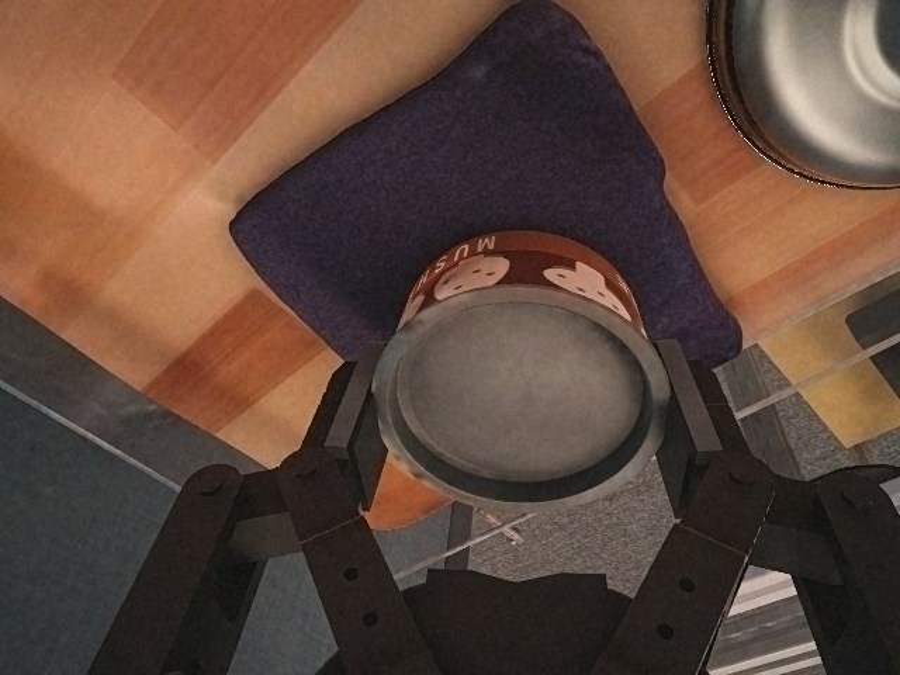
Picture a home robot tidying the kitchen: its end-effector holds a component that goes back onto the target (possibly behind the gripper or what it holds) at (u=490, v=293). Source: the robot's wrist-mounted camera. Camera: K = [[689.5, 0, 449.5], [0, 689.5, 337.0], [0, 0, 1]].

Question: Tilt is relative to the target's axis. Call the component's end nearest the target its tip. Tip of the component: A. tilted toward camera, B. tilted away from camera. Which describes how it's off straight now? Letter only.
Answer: B
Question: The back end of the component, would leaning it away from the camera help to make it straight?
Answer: Yes
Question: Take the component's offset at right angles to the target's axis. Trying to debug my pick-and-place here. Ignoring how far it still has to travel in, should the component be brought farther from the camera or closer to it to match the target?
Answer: Closer
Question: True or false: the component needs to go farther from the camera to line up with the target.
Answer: False
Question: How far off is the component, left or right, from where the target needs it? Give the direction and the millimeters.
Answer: 7.9 mm right
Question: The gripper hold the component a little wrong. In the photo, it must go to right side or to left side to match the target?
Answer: Left side
